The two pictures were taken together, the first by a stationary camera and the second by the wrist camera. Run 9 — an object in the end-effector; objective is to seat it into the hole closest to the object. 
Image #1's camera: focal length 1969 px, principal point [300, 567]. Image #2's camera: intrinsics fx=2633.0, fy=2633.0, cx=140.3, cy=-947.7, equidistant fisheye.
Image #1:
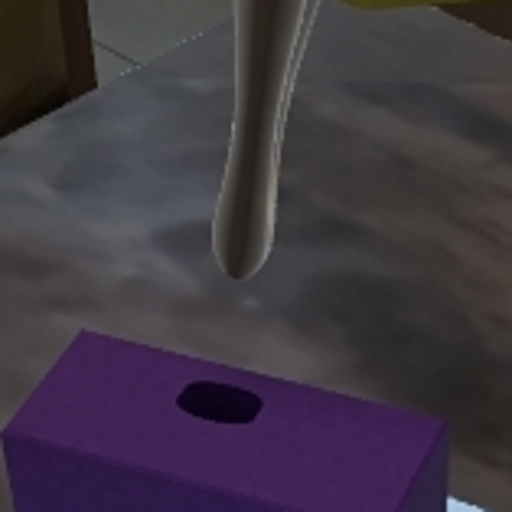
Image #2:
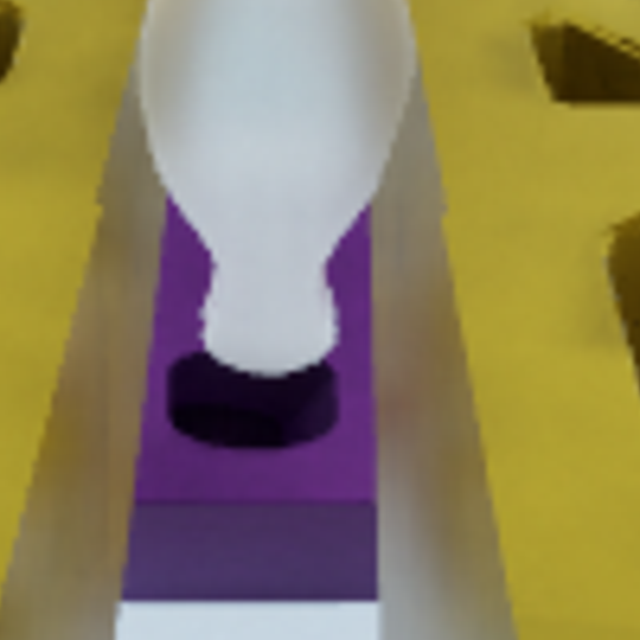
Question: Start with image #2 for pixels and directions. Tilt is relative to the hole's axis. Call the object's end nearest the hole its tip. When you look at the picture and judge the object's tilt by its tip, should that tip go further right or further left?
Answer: The tip should go further left.

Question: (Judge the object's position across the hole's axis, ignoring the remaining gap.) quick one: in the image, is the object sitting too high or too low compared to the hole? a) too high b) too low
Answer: b

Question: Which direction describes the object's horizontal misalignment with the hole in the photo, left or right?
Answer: Left

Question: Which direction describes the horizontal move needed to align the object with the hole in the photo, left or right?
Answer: Right

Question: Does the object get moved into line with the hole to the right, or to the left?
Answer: right
